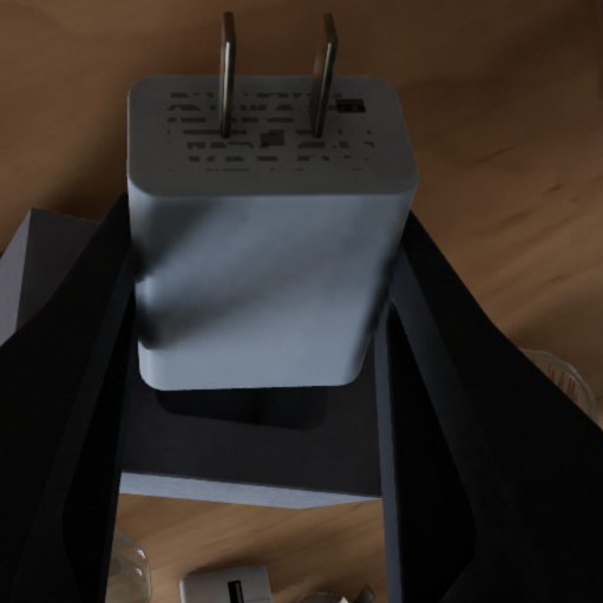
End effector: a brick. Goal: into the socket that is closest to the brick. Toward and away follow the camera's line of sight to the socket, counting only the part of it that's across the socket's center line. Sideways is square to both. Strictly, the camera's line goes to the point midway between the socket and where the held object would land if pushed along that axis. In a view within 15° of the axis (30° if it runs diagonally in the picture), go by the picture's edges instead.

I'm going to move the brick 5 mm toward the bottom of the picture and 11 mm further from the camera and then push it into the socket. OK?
No. Swing the brick's tail end 28 degrees toward the bottom of the picture and 8 degrees further from the camera, pivoting on its leading end. Then make that move, and slide it straight in.
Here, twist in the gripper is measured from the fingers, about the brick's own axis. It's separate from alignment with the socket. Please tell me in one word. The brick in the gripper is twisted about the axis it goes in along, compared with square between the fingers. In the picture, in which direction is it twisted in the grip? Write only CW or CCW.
CCW
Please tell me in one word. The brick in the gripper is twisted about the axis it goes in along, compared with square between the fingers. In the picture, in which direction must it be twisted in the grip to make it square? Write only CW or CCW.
CW
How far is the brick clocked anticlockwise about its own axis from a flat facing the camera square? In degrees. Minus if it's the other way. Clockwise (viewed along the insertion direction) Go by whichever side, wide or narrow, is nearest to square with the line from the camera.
9
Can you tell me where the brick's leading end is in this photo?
(247, 332)
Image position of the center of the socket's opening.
(246, 364)
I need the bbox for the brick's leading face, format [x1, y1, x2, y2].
[139, 278, 363, 393]
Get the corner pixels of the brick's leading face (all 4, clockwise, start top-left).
(139, 282), (344, 278), (363, 386), (139, 393)
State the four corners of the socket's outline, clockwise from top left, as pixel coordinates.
(162, 291), (327, 322), (325, 433), (153, 411)
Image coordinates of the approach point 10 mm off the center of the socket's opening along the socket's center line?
(267, 354)
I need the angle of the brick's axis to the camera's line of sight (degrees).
36 degrees
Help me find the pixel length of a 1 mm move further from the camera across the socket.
4.1
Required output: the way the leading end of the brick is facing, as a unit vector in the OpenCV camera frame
[-0.06, 0.60, 0.80]
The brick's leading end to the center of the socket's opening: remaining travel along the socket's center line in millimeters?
26 mm
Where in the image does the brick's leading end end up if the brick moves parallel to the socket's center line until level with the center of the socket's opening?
(194, 362)
